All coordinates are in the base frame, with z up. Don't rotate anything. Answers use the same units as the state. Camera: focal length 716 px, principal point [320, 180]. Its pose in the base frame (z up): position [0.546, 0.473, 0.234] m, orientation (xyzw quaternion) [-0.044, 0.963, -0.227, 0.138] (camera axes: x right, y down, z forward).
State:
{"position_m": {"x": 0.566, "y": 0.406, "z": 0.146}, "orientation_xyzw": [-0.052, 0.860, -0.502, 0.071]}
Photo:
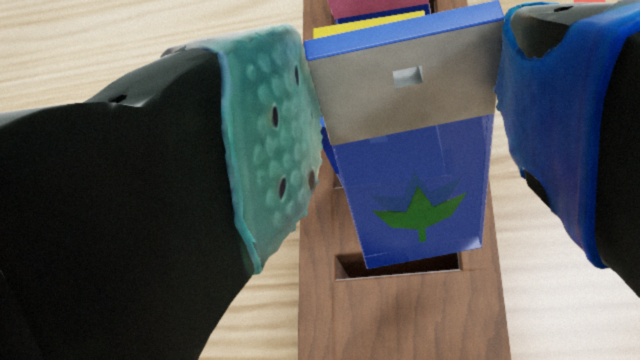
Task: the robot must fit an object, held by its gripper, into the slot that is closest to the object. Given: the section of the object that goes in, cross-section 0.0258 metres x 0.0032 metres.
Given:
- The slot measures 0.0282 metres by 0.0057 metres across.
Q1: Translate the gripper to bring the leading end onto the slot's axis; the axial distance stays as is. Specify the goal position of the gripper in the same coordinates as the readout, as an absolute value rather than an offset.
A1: {"x": 0.573, "y": 0.407, "z": 0.146}
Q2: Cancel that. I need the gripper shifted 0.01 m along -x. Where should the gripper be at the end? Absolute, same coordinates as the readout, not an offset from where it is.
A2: {"x": 0.556, "y": 0.406, "z": 0.146}
